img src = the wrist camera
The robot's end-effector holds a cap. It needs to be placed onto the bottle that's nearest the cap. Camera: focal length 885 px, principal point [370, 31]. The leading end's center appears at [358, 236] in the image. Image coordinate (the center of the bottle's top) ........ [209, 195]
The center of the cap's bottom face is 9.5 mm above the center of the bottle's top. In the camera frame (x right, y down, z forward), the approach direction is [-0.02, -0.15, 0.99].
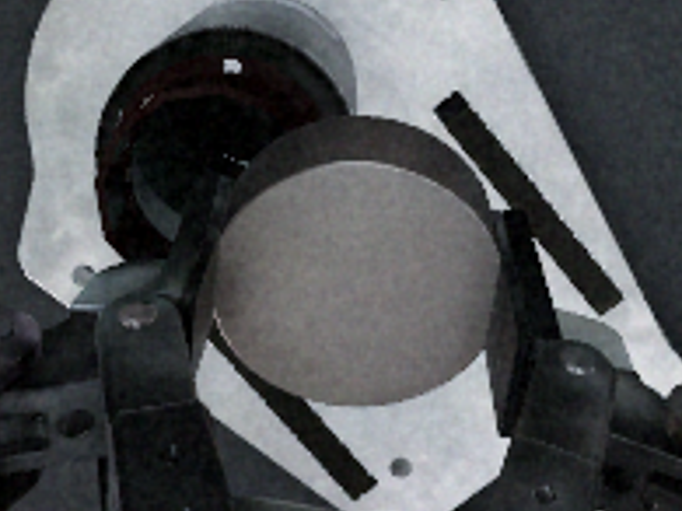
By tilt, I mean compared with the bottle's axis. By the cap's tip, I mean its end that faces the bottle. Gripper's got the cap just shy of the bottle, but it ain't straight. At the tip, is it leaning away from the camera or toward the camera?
Toward
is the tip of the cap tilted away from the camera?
no
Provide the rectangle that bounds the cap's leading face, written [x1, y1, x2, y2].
[224, 115, 493, 344]
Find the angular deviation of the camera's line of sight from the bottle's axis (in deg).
21°
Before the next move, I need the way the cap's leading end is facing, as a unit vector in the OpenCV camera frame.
[0.00, -0.36, 0.93]
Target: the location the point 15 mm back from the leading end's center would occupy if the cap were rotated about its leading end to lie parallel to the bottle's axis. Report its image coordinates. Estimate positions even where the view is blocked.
[359, 266]
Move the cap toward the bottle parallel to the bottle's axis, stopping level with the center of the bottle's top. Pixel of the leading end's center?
[358, 219]
